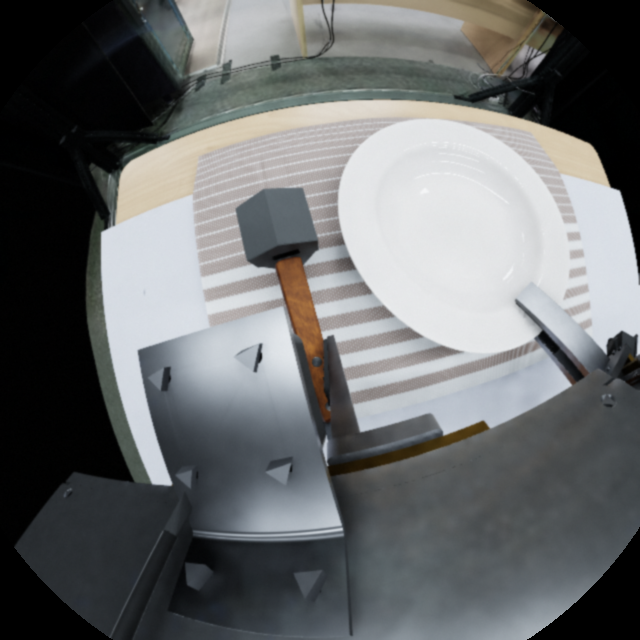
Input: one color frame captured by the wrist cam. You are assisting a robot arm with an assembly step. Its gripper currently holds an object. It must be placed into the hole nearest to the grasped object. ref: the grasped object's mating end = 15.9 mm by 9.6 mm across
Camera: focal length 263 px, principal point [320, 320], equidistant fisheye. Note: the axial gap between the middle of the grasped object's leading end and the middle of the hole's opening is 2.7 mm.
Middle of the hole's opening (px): [285, 255]
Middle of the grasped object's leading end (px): [286, 260]
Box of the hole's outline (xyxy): [271, 249, 299, 260]
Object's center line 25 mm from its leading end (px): [298, 301]
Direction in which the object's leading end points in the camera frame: [-0.28, -0.96, -0.01]
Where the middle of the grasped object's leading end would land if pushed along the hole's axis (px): [285, 255]
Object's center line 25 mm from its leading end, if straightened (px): [297, 301]
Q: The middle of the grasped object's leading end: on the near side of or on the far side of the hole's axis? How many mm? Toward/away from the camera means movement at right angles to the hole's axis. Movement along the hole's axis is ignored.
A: Unclear from this view: probably between 3.0 mm to the near side and 7.0 mm to the far side. A closer look or another angle would help.
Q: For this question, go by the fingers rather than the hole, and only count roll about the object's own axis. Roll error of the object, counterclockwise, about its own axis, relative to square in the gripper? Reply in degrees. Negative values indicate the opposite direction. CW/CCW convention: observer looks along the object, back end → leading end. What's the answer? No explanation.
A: -11
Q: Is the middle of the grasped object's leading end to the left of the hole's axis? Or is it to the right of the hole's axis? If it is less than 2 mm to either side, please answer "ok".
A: ok
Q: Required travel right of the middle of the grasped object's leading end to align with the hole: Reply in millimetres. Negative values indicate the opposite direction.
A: -0.1
